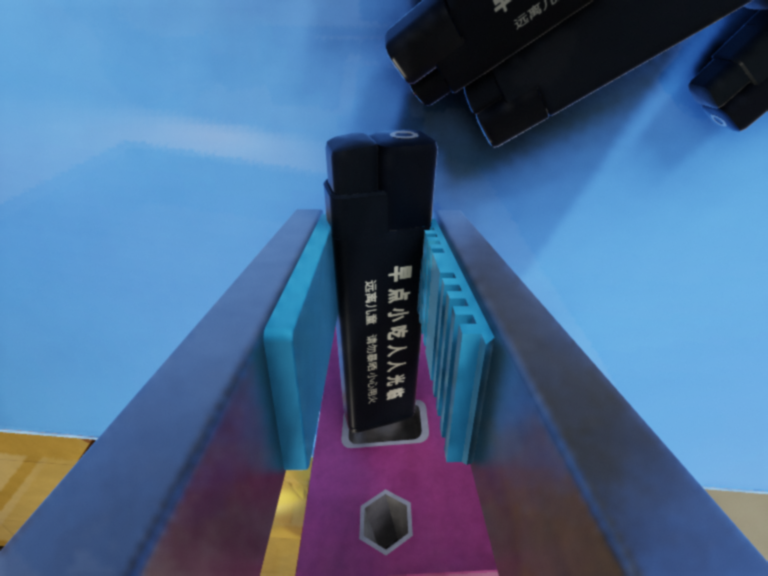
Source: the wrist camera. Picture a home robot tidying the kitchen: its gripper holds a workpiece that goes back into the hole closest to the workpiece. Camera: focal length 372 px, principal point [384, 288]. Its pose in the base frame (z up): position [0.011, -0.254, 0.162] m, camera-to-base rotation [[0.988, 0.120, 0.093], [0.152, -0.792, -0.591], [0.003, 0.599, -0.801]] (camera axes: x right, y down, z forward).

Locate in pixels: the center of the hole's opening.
[384, 422]

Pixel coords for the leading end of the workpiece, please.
[378, 412]

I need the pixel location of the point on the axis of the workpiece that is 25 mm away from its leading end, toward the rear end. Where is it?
[378, 352]

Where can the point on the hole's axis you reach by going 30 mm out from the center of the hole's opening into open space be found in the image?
[369, 352]

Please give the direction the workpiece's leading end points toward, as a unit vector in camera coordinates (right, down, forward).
[-0.01, 0.81, 0.58]

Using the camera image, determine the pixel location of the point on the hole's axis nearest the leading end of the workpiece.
[384, 419]

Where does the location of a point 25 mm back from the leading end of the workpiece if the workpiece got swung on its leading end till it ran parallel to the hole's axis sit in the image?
[365, 354]

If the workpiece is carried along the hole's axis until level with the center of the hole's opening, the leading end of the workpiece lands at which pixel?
[379, 415]

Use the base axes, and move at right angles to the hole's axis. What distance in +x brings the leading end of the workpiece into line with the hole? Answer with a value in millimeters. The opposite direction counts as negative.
+1.5

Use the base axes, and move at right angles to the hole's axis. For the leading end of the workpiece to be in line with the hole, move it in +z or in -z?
+z

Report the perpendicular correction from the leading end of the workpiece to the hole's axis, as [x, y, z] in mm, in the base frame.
[1.5, 0.4, 2.8]

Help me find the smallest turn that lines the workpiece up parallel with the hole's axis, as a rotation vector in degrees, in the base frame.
[1, 0, 8]

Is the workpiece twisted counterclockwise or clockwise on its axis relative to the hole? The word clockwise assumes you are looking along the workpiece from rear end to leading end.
counterclockwise

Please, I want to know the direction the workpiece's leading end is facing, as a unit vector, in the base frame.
[0.15, -0.99, 0.02]

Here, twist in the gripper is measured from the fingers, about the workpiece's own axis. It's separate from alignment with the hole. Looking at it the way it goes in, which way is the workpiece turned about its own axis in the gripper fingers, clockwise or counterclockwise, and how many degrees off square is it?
16.0° counterclockwise

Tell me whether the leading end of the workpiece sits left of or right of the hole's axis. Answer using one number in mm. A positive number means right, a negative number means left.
-1.0

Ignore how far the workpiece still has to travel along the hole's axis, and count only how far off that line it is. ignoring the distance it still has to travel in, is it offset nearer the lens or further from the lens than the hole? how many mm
further from the lens, 3.0 mm
